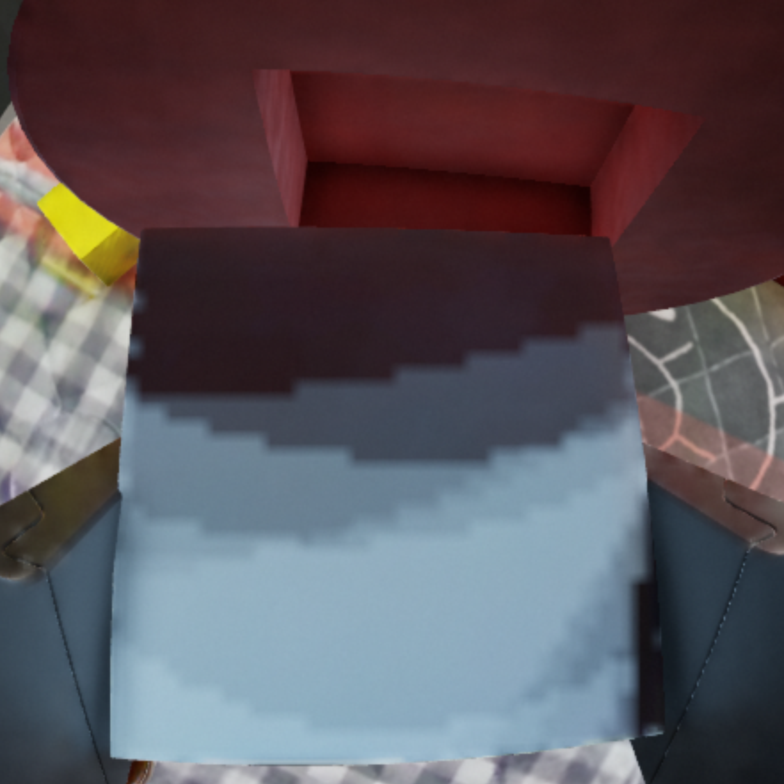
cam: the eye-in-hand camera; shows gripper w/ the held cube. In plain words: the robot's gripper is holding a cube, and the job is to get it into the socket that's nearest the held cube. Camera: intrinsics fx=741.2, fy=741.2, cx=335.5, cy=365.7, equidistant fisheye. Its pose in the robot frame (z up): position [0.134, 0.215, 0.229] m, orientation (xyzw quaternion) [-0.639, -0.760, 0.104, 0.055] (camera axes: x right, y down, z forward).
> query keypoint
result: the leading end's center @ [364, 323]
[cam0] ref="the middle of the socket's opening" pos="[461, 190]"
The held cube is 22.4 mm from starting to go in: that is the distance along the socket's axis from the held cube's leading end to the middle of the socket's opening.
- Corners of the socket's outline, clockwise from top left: [246, 69], [709, 116], [591, 273], [294, 246]
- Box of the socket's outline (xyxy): [246, 69, 709, 273]
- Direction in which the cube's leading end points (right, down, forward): [-0.01, -0.94, 0.34]
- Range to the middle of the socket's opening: 12.0 cm
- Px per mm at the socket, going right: 6.2
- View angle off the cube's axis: 67°
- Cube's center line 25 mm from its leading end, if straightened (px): [348, 484]
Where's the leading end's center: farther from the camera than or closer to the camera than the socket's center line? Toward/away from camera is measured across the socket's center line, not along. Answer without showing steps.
Farther
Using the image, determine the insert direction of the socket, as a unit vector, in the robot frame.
[-1.00, -0.08, 0.00]
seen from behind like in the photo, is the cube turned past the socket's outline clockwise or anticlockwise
clockwise
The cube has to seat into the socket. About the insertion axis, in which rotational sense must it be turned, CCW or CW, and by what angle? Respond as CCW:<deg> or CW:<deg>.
CCW:5
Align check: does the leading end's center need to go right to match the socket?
Yes
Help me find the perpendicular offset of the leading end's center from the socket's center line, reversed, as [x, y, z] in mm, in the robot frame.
[-1.0, 13.6, 4.2]
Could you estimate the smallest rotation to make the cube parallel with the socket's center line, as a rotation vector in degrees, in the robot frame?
[-1, 7, -7]
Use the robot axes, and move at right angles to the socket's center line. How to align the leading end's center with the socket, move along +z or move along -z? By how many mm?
4.2 mm +z
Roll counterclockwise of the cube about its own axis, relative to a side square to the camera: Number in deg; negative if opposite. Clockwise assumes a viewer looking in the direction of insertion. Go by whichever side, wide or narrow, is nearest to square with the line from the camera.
-5
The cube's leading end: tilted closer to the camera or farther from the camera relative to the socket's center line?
Farther
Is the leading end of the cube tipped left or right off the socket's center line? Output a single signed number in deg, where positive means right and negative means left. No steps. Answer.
-7
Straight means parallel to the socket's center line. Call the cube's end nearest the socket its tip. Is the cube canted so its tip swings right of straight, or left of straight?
Left
